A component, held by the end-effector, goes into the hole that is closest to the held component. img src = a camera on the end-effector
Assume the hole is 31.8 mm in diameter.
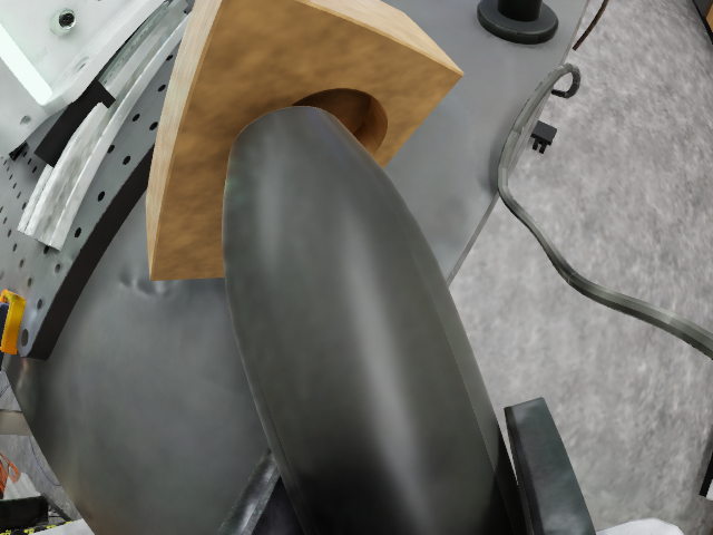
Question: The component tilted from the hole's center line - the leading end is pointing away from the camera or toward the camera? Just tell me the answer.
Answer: Toward

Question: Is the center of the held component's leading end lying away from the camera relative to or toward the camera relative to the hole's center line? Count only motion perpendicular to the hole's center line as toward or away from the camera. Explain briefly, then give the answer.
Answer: Leading end at [285, 142], hole at [327, 140]
Gap along the axis ≈ 4.5 mm
Pushed straight in, it lands at [280, 129]
Its miss has a component of 28.1 px toward the camera
Scale that way ≈ 2.94 px/mm
Offset = 28.1 / 2.94 = 9.6 mm
Final answer: Toward

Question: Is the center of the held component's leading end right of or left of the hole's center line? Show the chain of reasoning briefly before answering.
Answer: Leading end at [285, 142], hole at [327, 140]
Gap along the axis ≈ 4.5 mm
Pushed straight in, it lands at [280, 129]
Its miss has a component of 39.3 px left
Scale that way ≈ 4.25 px/mm
Offset = 39.3 / 4.25 = 9.2 mm
Final answer: Left
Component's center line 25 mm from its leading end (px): [318, 243]
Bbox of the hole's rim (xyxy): [264, 88, 387, 183]
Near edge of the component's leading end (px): [267, 107]
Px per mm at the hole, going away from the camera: 2.7
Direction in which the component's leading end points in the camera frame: [-0.33, -0.91, 0.25]
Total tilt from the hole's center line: 8°
